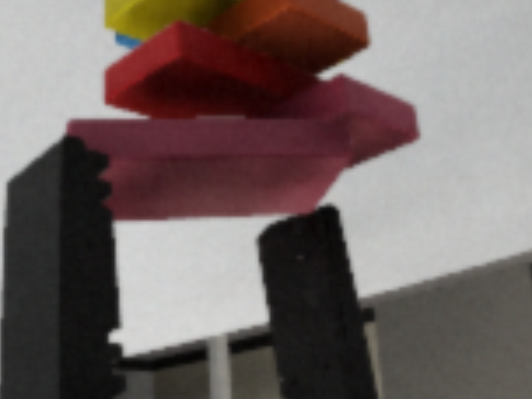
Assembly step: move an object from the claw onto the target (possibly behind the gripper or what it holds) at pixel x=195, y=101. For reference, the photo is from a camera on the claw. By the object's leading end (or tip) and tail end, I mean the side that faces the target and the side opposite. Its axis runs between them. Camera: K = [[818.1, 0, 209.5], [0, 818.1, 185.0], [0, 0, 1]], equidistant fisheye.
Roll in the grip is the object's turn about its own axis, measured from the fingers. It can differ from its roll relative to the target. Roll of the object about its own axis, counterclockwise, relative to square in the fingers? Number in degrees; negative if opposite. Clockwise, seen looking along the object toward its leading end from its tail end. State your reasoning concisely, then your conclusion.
Across its leading end, its midline runs from (59, 154) to (324, 150)
Square in the fingers, that would run from (80, 119) to (294, 179)
So it's rolled about 25° counterclockwise
So: 25
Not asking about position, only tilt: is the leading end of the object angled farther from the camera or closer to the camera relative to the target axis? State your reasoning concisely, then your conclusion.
Leading end at (198, 152)
10 mm back along its center line: (209, 209)
If it were straight, that would be at (201, 214)
The difference has a component of 3.1 px closer to the camera
At about 2.12 px/mm, that's 3.1 / 2.12 = 1.5 mm
Its tail end leans asin(1.5 / 10) = 9° that way, so its leading end points farther from the camera
So: farther
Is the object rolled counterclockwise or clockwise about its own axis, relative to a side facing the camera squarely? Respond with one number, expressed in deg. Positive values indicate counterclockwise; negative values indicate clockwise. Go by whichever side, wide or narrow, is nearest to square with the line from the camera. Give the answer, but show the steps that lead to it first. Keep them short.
Across its leading end, its midline runs from (59, 154) to (324, 150)
Square to the camera, that would run from (62, 180) to (333, 125)
So it's rolled about 20° clockwise
So: -20
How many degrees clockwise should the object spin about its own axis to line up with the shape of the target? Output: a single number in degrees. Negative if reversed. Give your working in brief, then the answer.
Across its leading end, its midline runs from (59, 154) to (324, 150)
Matched to the target, that would run from (81, 118) to (293, 180)
So it's rolled about 26° counterclockwise
So: 26
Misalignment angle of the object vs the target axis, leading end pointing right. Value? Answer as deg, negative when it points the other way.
-7
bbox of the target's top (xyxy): [99, 54, 290, 138]
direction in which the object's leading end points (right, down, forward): [-0.18, -0.86, 0.47]
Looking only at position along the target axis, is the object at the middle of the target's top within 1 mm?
no
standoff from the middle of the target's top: 9.0 mm
